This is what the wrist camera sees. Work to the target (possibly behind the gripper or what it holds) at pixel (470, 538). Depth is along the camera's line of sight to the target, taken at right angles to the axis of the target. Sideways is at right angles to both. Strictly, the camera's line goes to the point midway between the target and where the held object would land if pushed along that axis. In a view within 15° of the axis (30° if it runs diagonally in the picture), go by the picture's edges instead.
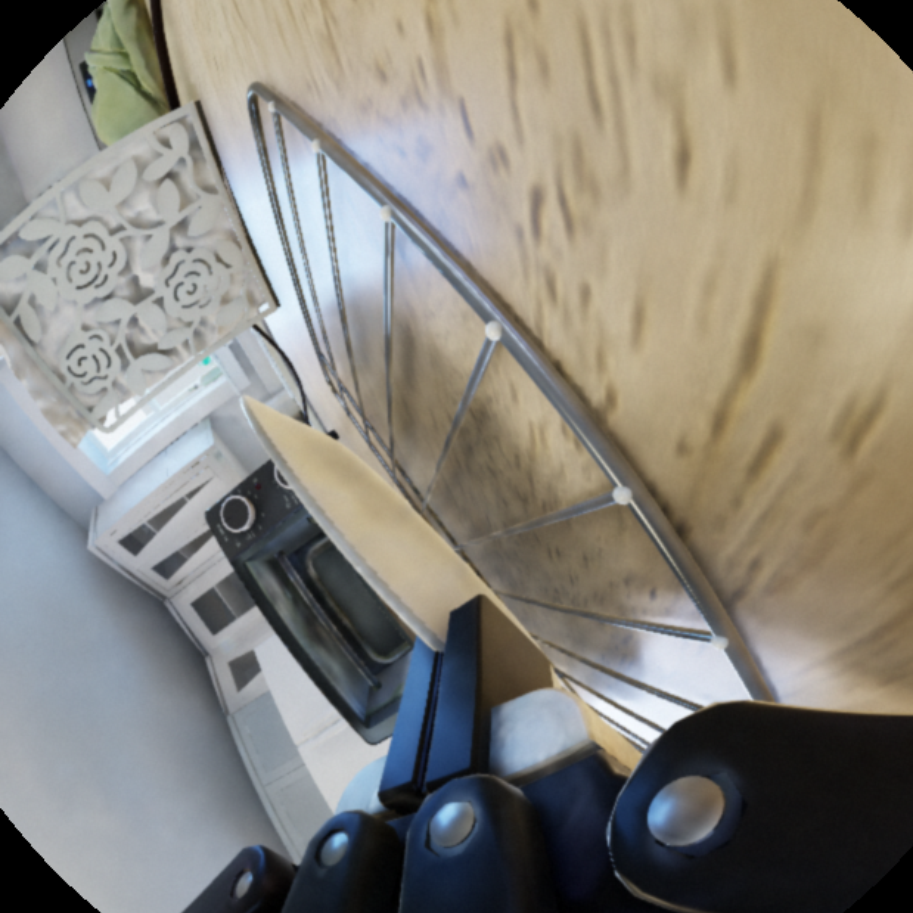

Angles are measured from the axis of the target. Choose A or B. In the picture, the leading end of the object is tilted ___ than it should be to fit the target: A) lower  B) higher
B
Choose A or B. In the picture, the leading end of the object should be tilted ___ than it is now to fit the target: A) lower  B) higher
A
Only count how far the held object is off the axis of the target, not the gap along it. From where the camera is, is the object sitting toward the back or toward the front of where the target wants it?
back
